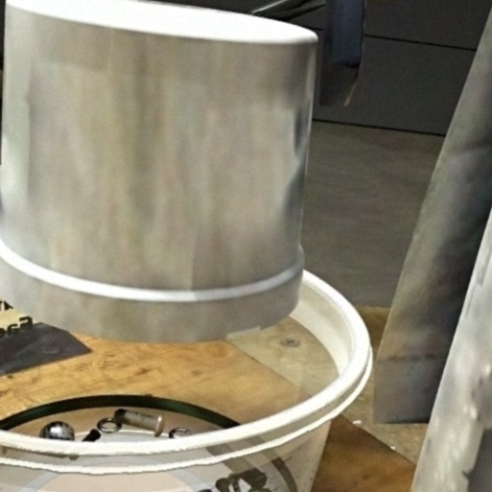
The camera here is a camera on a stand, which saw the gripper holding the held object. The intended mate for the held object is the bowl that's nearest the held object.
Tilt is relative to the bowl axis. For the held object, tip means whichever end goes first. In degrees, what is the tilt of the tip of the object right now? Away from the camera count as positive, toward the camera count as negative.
-2°
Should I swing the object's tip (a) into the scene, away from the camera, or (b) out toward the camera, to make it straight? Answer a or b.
a
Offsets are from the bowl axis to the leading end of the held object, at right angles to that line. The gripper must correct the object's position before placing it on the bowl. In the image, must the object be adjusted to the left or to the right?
To the left
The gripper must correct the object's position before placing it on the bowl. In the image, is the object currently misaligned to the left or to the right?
To the right
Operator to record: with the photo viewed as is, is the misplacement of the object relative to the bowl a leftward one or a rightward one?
Rightward
